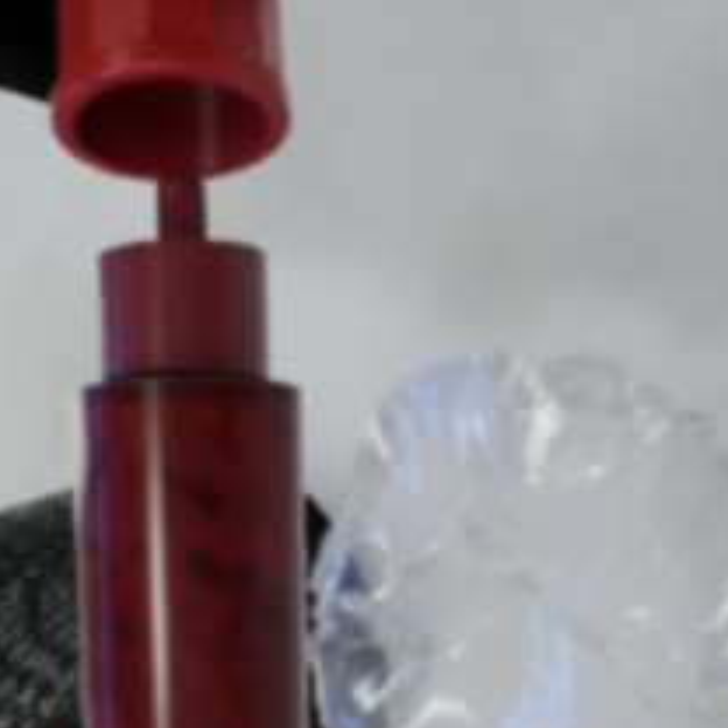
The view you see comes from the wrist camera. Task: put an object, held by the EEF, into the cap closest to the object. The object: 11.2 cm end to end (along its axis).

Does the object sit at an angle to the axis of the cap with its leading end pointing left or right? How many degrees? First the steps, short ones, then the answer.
Leading end at (180, 167)
30 mm back along its center line: (194, 662)
If it were straight, that would be at (198, 659)
The difference has a component of 4.1 px left
At about 16.03 px/mm, that's 4.1 / 16.03 = 0.3 mm
Its rear end leans asin(0.3 / 30) = 1° that way, so its leading end points right
Final answer: 1° right

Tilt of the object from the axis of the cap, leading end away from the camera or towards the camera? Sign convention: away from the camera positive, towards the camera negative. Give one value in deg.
-10

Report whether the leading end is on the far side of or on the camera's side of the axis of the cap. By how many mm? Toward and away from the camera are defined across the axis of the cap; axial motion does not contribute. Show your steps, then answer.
Leading end at (180, 167), cap at (171, 129)
Gap along the axis ≈ 2.3 mm
Pushed straight in, it lands at (179, 129)
Its miss has a component of 0.5 px away from the camera
Scale that way ≈ 8.09 px/mm
Offset = 0.5 / 8.09 = 0.1 mm
Final answer: 0.1 mm to the far side
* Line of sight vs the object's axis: 75°
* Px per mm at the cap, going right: 16.5
